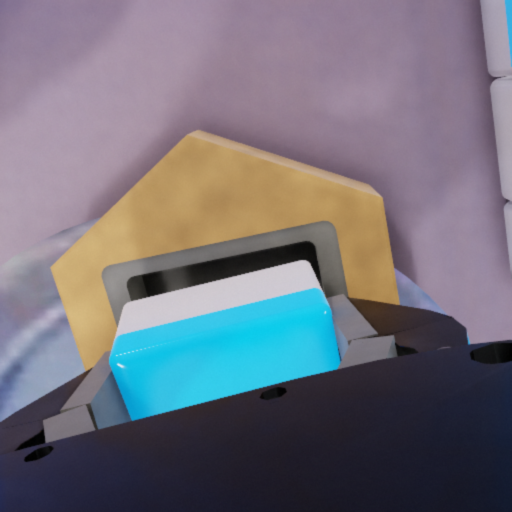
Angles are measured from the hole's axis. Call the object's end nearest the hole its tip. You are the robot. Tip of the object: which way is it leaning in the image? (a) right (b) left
b
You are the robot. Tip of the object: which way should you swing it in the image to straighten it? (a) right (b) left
a
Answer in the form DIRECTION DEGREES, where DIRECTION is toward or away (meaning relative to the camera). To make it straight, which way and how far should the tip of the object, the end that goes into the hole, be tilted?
away 5
